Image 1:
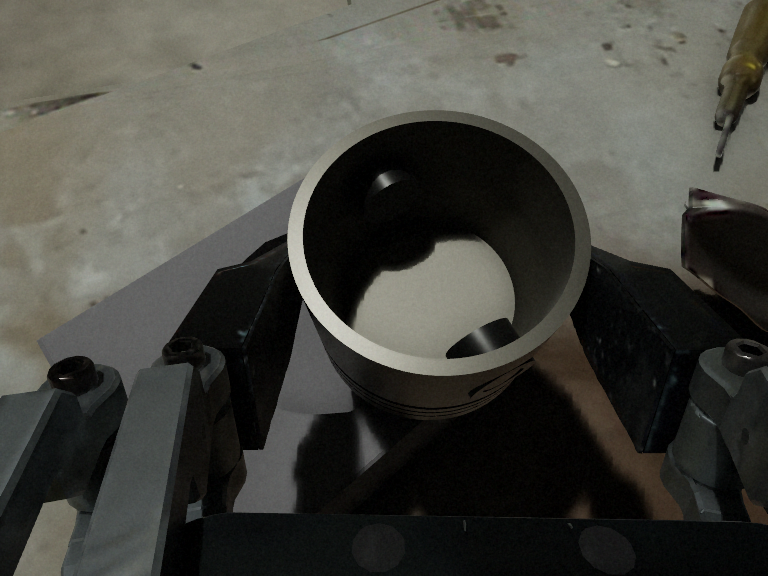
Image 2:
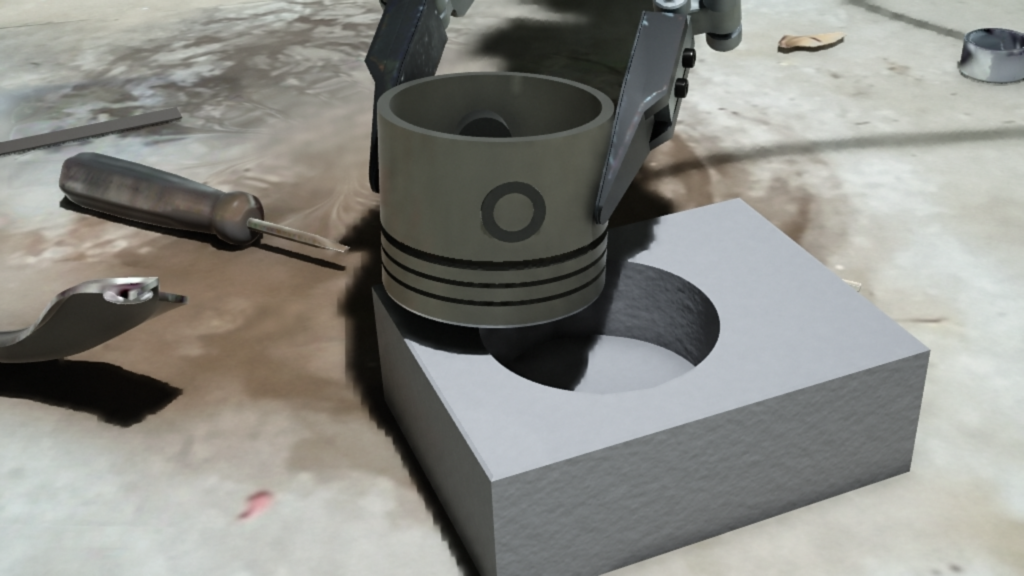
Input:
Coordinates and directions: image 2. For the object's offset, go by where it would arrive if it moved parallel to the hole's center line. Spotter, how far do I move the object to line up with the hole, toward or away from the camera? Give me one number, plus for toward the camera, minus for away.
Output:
+14 mm
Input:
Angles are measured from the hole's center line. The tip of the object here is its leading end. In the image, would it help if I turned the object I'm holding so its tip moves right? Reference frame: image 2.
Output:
Yes
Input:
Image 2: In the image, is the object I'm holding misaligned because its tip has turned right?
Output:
No
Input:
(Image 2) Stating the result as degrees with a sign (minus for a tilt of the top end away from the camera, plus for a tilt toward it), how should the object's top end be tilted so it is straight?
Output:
+6°
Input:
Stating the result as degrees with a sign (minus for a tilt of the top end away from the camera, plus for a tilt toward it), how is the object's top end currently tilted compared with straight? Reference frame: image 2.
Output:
-6°
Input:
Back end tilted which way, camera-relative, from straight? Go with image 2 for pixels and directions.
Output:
Away from the camera.
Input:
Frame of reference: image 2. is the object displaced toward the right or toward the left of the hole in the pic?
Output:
toward the left
